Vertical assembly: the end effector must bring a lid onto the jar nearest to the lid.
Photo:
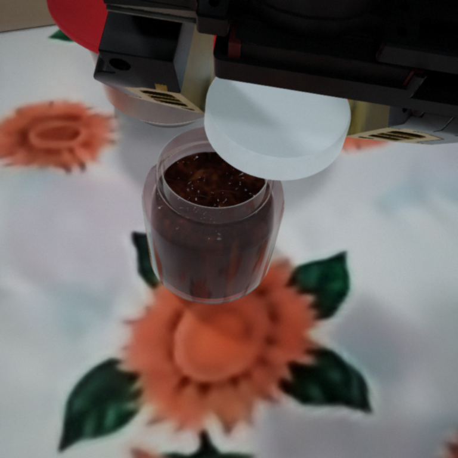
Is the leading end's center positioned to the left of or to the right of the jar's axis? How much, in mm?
22.7 mm right

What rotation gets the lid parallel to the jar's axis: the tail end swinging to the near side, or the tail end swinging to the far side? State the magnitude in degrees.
5° to the far side

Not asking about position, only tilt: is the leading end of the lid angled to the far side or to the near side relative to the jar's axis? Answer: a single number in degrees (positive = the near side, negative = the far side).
-5

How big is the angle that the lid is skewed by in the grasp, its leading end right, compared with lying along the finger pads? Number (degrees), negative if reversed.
0
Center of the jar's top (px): (215, 164)
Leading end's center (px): (274, 123)
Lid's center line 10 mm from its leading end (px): (278, 105)
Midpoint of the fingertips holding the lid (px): (277, 110)
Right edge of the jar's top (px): (274, 171)
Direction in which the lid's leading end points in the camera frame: [-0.07, 0.52, 0.85]
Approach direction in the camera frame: [-0.06, 0.60, 0.80]
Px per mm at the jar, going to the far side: 1.7
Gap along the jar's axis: 25.3 mm
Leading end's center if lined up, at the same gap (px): (218, 120)
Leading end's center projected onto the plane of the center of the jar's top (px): (267, 167)
